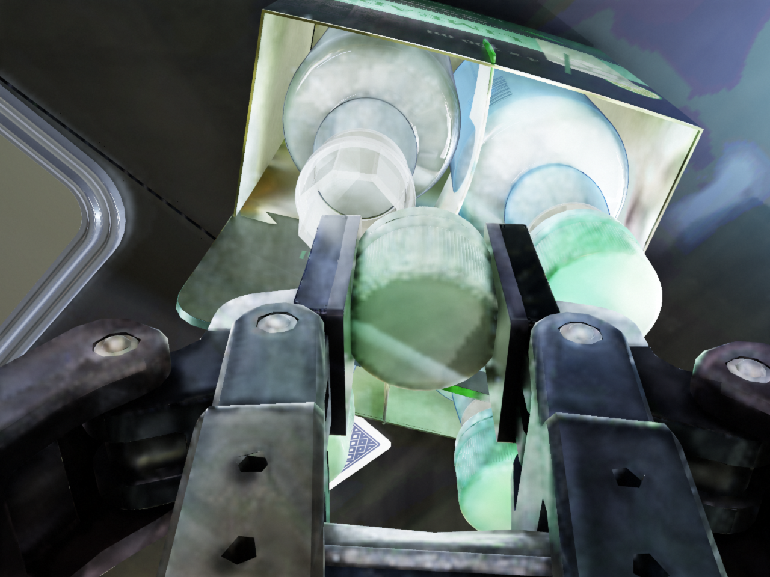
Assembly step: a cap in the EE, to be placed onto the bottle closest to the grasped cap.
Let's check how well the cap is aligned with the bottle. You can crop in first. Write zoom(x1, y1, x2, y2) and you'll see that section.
zoom(130, 50, 550, 470)
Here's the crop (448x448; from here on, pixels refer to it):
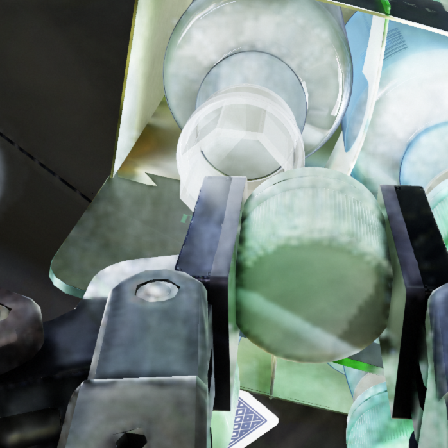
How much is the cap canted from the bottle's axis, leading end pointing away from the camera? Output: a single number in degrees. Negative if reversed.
-5.2
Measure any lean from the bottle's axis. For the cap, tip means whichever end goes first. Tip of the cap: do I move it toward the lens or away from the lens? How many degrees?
Away from the lens, 5.2°
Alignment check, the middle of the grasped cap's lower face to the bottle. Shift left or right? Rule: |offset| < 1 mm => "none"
Left
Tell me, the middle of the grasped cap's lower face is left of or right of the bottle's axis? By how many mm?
13.7 mm right
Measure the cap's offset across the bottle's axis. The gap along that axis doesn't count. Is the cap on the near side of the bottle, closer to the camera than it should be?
No
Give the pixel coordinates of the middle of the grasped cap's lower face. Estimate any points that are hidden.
(310, 231)
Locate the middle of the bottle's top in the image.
(235, 183)
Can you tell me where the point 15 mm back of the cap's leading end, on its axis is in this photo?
(311, 284)
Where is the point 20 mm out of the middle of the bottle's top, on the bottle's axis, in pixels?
(224, 235)
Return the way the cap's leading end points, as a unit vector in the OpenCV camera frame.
[0.03, -0.56, 0.83]
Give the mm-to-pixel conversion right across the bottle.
5.7
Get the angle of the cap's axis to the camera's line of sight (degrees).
32.1
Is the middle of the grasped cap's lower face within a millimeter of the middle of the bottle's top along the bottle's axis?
No
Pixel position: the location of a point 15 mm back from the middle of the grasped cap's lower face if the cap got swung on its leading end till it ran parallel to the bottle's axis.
(311, 276)
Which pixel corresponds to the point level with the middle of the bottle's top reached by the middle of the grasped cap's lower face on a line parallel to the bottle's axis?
(310, 214)
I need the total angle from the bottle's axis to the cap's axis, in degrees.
5.2
